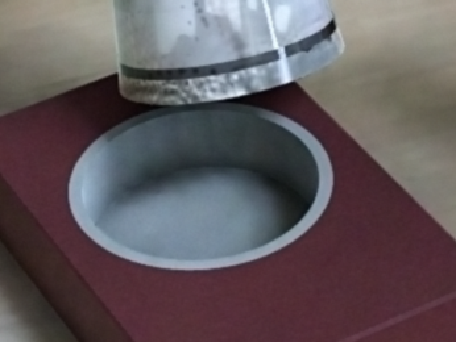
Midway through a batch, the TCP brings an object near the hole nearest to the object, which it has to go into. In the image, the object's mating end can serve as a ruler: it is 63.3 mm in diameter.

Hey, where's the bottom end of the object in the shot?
[232, 69]
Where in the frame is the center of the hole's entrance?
[200, 182]
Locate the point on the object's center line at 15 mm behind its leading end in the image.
[221, 16]
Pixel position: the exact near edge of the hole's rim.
[205, 260]
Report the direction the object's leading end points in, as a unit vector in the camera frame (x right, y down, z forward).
[0.20, 0.92, 0.34]
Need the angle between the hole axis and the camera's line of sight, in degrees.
51°
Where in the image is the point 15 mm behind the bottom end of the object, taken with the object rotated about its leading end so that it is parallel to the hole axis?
[228, 24]
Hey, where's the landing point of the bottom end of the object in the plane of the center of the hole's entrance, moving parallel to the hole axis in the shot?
[234, 107]
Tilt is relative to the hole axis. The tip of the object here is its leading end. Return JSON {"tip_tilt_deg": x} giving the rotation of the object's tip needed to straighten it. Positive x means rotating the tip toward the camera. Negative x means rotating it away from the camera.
{"tip_tilt_deg": -22}
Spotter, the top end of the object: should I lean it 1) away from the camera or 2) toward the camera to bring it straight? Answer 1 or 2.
2
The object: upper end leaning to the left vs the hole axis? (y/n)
Yes
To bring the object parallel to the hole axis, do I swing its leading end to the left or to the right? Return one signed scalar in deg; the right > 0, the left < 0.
-7
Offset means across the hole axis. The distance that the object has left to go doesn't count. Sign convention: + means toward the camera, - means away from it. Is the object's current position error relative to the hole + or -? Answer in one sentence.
The error is -.
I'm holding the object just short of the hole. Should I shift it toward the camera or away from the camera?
I should shift it toward the camera.
